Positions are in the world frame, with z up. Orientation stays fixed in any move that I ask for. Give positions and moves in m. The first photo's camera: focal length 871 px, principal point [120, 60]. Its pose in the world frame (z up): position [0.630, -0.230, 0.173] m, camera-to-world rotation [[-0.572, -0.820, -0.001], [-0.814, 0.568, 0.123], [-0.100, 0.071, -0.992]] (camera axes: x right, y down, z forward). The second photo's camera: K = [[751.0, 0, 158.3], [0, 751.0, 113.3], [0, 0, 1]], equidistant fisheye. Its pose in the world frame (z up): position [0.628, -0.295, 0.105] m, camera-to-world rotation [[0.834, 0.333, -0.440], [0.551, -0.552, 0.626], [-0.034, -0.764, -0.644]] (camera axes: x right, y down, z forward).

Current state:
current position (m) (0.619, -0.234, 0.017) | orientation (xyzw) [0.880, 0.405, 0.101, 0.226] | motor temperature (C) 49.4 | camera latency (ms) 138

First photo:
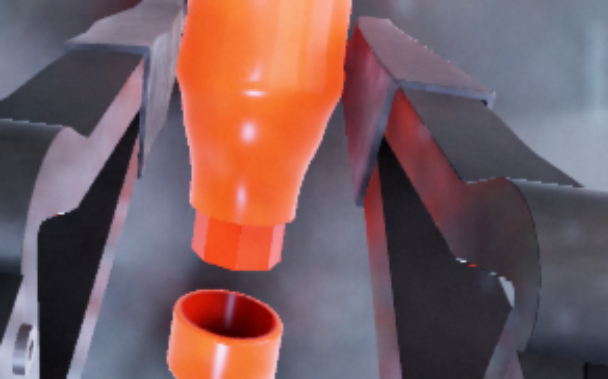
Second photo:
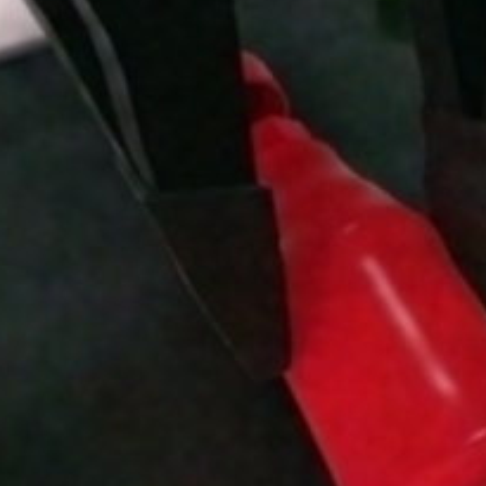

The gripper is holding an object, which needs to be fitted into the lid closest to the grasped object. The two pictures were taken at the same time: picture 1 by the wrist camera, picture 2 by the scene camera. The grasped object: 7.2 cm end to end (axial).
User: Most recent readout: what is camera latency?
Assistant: 138 ms

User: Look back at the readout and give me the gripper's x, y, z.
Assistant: (0.619, -0.234, 0.017)

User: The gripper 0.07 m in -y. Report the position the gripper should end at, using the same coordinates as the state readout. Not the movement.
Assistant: (0.619, -0.304, 0.017)

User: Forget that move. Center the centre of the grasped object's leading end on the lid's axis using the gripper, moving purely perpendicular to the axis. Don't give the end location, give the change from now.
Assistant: (0.000, -0.001, -0.002)
